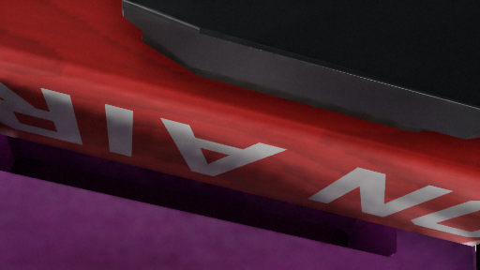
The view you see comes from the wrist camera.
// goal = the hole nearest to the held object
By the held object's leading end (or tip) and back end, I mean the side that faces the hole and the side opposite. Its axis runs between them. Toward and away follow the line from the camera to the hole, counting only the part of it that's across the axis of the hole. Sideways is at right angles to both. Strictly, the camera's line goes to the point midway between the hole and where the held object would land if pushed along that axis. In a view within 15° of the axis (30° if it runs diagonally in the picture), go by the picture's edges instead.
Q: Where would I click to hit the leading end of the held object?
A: [250, 155]
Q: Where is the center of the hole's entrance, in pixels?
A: [200, 180]
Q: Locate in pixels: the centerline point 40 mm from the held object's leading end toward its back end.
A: [362, 14]
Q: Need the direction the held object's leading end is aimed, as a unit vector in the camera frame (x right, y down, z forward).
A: [-0.20, 0.31, 0.93]
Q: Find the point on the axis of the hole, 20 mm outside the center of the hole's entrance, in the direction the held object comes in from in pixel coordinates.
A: [223, 126]
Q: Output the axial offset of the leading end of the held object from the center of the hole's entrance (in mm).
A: 17.0 mm
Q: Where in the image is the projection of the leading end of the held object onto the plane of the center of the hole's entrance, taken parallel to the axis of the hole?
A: [227, 196]
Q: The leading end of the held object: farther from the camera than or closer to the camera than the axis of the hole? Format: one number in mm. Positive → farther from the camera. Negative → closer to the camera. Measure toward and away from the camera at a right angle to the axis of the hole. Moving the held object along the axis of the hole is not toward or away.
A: -0.6
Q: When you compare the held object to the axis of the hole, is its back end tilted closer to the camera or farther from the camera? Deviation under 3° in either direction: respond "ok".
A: Closer
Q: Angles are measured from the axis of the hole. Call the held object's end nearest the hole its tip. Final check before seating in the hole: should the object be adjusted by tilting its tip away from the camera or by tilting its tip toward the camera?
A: It should be adjusted by tilting its tip 9° toward the camera.
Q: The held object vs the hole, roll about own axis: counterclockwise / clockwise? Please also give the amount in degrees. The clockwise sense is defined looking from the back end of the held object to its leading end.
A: 0°
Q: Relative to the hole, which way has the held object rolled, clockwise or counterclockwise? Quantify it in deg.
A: 0°
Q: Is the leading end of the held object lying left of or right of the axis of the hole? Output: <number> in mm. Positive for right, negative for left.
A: 5.4
